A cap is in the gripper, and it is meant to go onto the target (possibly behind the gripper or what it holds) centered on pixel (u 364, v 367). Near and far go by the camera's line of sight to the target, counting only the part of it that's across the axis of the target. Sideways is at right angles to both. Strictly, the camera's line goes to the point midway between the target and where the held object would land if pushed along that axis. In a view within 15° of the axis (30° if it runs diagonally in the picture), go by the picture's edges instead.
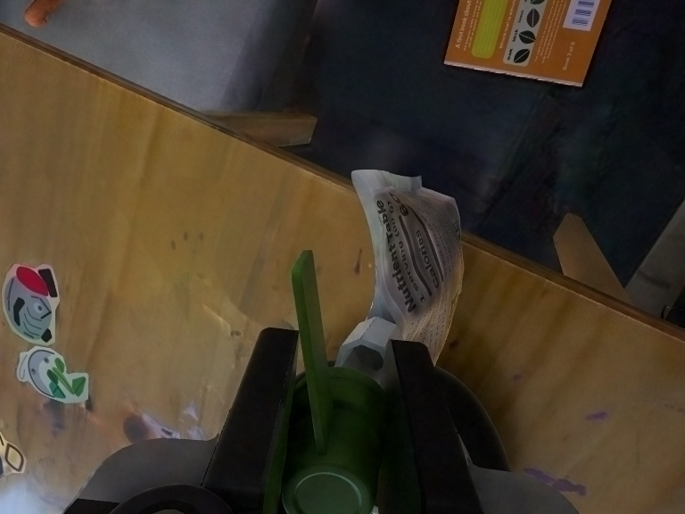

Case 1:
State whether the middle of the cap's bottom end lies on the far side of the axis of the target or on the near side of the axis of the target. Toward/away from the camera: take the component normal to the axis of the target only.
far side

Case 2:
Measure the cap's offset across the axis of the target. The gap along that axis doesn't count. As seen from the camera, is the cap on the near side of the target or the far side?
far

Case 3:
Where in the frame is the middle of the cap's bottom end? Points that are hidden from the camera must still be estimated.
(339, 410)

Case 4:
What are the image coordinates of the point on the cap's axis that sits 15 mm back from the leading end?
(329, 473)

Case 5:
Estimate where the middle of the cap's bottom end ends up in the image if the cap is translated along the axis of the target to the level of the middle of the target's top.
(359, 376)

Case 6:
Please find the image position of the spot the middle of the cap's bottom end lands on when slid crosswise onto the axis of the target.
(344, 401)

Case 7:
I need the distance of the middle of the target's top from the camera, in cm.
9.4 cm

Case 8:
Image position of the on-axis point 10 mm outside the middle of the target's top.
(348, 393)

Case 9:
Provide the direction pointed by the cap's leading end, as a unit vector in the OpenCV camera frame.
[0.09, -0.29, 0.95]

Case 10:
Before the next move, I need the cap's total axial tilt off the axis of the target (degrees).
14
